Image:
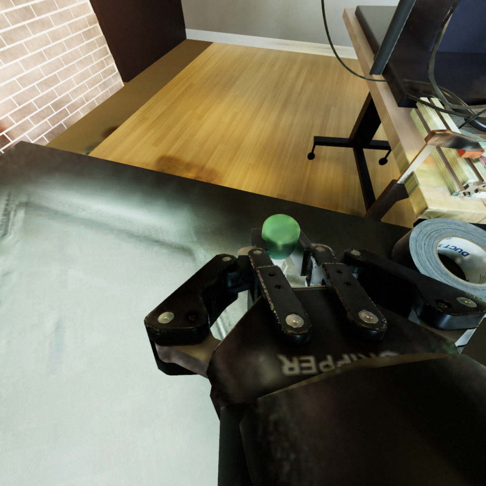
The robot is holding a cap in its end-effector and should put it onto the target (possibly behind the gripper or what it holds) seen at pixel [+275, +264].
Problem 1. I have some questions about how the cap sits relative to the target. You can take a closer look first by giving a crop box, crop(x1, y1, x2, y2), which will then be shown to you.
crop(240, 200, 340, 300)
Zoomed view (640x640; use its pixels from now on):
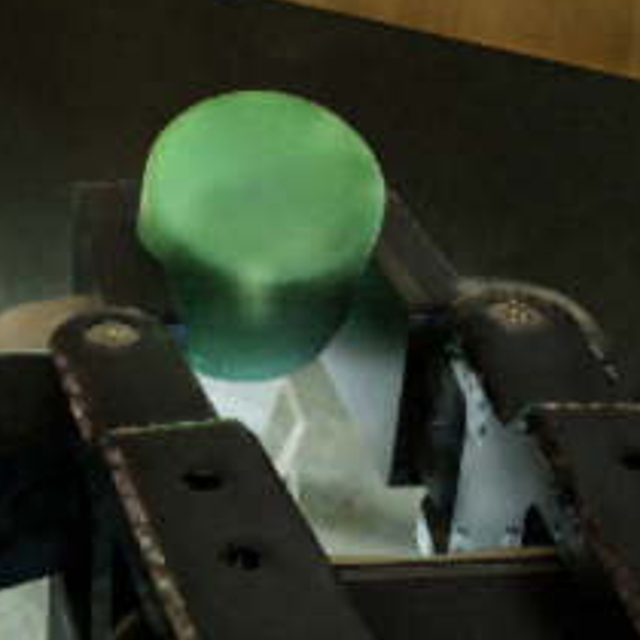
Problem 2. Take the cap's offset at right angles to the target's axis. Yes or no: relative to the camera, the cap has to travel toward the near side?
Yes
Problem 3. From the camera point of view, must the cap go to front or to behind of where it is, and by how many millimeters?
To front, 1.0 mm
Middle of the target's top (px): (229, 414)
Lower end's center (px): (236, 291)
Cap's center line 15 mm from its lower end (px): (255, 220)
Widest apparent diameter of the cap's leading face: 213 px
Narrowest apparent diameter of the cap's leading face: 177 px
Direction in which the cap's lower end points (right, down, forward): [0.00, 0.52, 0.85]
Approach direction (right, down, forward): [0.01, 0.52, 0.86]
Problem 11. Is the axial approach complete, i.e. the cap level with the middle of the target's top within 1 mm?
No
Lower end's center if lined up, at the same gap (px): (262, 305)
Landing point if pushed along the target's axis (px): (207, 401)
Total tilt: 0.8°
